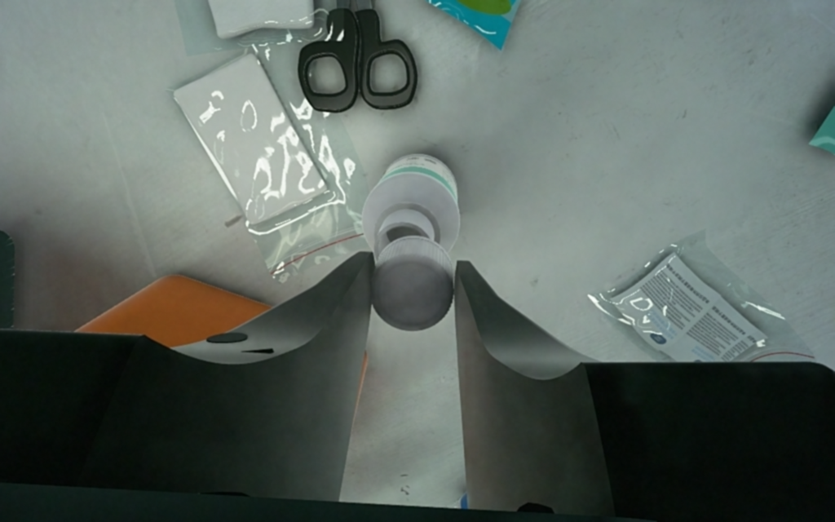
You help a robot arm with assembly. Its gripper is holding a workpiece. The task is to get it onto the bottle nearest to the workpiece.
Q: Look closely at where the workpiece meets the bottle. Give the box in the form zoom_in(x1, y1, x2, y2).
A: zoom_in(320, 180, 460, 320)
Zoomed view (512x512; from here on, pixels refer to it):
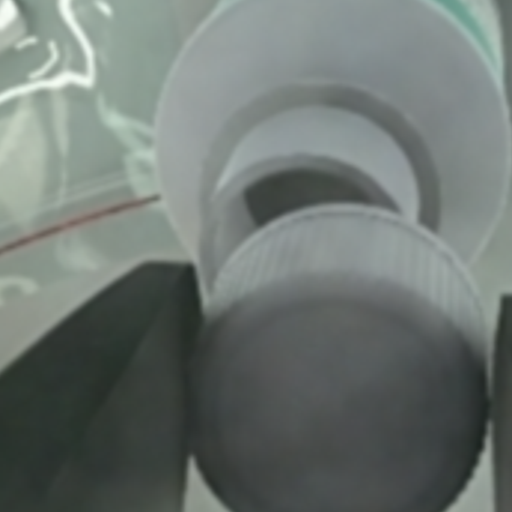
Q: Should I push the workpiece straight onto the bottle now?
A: No. Swing the workpiece's back end 3.3° farther from the camera, pivoting on its leading end. Move the workpiece 0.58 cm left and 0.28 cm closer to the camera. Then slide it straight on.
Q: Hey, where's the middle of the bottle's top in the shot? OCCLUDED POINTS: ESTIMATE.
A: [304, 258]
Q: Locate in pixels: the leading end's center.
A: [345, 340]
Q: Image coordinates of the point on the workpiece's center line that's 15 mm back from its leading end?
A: [337, 397]
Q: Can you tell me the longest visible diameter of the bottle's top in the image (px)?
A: 217
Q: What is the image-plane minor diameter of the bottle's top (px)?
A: 201
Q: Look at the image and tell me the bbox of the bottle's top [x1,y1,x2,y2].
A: [197, 152, 413, 358]
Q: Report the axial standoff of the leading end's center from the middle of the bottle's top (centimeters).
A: 1.24
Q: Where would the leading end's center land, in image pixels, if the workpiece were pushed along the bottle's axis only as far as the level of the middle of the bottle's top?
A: [353, 294]
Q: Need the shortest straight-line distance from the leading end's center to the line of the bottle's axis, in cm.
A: 0.65
